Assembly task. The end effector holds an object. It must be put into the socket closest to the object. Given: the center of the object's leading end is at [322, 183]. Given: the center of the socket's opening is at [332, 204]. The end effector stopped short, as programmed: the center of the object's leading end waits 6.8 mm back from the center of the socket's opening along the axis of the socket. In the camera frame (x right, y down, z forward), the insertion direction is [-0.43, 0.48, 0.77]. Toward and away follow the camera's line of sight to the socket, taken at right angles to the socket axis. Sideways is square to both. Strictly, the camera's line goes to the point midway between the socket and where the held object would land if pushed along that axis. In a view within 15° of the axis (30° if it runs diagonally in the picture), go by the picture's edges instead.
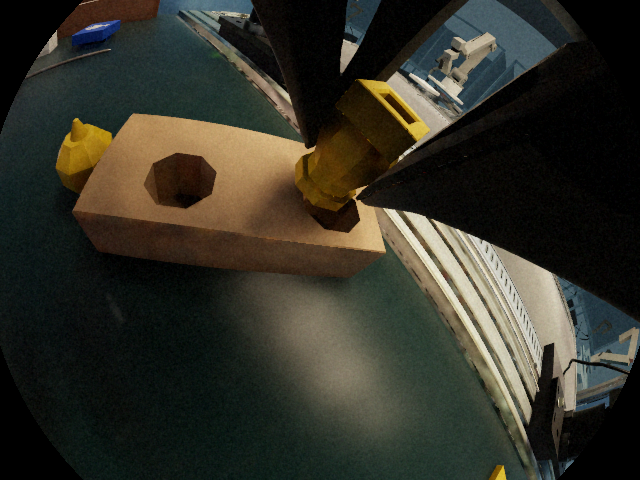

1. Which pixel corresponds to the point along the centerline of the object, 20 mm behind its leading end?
[360, 144]
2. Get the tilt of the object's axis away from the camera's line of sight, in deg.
49.9
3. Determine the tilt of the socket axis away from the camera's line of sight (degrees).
48.7
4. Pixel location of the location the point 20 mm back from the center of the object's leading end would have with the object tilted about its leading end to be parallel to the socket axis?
[353, 138]
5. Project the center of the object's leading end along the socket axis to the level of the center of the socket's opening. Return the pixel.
[313, 196]
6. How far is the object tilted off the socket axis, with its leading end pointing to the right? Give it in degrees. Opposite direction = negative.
-7.2
